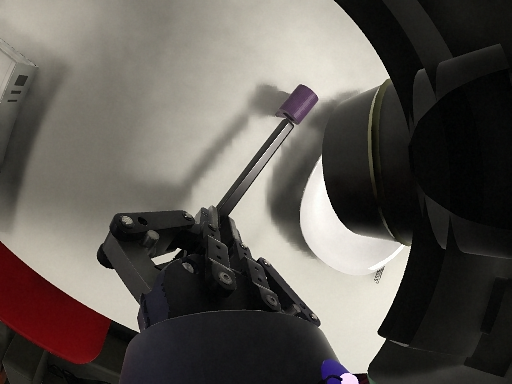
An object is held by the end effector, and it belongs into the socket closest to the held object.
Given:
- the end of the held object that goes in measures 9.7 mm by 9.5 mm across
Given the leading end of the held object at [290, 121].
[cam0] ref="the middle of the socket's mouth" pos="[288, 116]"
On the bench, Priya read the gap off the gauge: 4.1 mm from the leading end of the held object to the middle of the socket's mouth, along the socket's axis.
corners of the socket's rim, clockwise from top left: [282, 112], [286, 112], [295, 120], [290, 120]
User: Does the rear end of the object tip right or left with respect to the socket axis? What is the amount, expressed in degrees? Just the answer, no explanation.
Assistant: right, 1°
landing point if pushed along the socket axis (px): [293, 117]
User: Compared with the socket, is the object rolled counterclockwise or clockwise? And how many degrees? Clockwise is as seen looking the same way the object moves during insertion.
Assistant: Can't tell exactly from this view: probably between 35° clockwise and 5° counterclockwise. A closer look or another angle would help.
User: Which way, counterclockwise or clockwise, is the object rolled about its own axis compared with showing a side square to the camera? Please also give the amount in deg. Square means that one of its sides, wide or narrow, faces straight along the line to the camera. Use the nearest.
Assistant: Can't tell exactly from this view: somewhere between 64° clockwise and 24° clockwise. I'd look again from closer, or from another side.
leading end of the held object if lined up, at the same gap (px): [285, 120]
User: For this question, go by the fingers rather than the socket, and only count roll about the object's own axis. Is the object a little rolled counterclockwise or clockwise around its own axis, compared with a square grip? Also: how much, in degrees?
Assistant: Hard to tell from this view: somewhere between 44° clockwise and 4° clockwise. A closer look or another angle would help.
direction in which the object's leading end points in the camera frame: [0.61, -0.79, -0.06]
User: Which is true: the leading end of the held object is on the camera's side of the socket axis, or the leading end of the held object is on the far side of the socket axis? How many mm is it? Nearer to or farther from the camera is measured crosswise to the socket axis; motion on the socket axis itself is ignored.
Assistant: Hard to tell from this view: somewhere between 22 mm to the camera's side and 6 mm to the camera's side. I'd look again from closer, or from another side.
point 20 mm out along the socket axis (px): [274, 134]
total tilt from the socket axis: 4°
